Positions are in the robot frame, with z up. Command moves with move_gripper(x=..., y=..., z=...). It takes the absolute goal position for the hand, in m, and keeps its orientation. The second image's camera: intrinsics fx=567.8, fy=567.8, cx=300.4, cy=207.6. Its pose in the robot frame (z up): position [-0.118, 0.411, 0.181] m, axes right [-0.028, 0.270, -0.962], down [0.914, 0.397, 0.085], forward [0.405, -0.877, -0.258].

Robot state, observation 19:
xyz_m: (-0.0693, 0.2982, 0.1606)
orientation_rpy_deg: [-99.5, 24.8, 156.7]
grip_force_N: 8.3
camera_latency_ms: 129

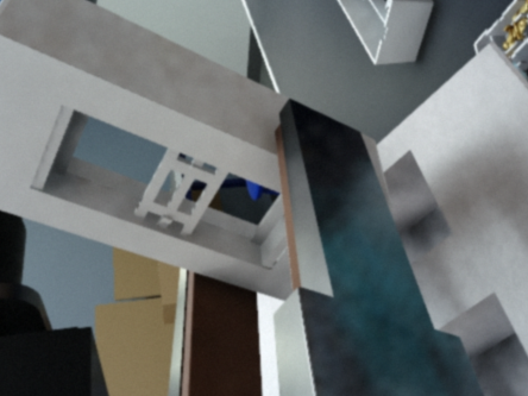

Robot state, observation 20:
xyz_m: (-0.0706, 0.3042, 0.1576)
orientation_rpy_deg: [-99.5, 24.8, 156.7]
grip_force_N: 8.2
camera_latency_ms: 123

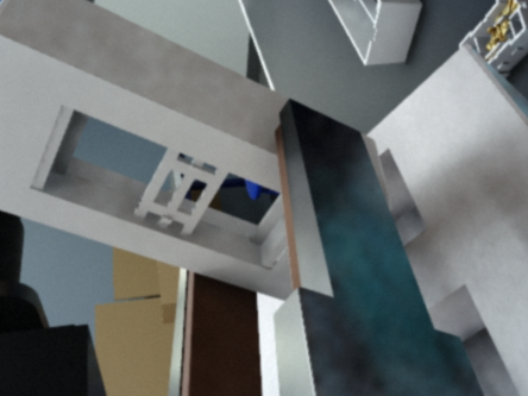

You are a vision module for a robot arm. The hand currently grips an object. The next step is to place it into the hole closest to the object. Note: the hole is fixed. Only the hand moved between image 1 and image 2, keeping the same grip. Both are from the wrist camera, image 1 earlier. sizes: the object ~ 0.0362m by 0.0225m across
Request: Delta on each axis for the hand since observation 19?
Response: (-0.0013, 0.0060, -0.0030)

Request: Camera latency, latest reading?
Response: 123 ms

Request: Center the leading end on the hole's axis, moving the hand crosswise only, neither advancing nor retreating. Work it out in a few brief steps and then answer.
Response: Now at (-0.0706, 0.3042, 0.1576)
Move by (0.0010, -0.0079, 0.0036)
x: -0.0706 + 0.0010 = -0.0696
y: 0.3042 - 0.0079 = 0.2963
z: 0.1576 + 0.0036 = 0.1612
Final answer: move_gripper(x=-0.0696, y=0.2963, z=0.1612)
